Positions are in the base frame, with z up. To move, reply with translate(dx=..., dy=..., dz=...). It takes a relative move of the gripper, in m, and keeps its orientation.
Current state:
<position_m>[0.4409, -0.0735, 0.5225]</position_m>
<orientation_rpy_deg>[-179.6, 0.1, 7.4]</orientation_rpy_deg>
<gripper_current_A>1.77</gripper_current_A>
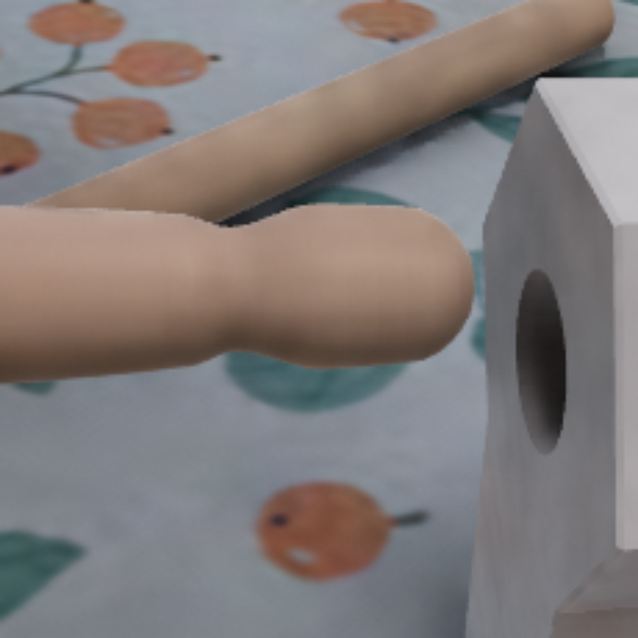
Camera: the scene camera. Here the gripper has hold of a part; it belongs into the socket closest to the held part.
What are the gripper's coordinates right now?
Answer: [0.4409, -0.0735, 0.5225]
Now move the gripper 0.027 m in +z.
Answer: translate(dx=0.0000, dy=0.0000, dz=0.0270)
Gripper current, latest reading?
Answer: 1.77 A
